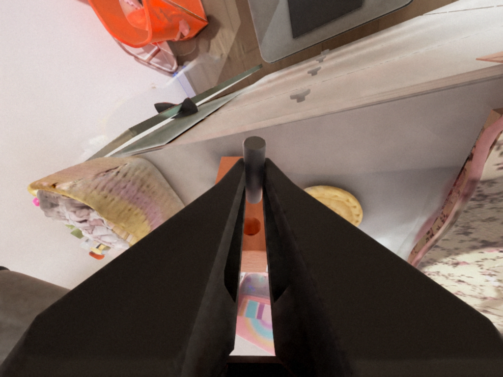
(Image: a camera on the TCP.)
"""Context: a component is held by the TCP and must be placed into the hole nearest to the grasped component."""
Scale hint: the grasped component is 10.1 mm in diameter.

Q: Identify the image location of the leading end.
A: (253, 198)
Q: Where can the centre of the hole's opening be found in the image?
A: (250, 225)
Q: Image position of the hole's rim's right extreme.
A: (261, 225)
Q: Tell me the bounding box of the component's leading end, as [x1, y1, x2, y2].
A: [245, 192, 261, 205]
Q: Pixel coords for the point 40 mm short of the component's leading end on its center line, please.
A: (254, 150)
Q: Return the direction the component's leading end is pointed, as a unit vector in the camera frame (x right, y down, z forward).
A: [0.00, 0.58, 0.81]
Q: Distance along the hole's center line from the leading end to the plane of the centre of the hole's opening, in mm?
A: 23.9 mm
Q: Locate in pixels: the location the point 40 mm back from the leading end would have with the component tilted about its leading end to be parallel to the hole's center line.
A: (254, 143)
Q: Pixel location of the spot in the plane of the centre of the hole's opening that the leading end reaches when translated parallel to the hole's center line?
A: (253, 218)
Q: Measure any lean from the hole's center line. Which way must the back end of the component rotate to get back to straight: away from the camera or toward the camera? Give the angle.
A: Away from the camera, 8.1°
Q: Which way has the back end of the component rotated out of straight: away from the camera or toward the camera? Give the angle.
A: Toward the camera, 8.1°
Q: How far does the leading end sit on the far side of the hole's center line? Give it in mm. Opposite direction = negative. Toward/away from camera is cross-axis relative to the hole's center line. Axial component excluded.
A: 6.3
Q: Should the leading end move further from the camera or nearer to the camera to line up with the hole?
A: nearer
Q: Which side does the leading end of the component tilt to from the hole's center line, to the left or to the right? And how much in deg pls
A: left, 0.2°
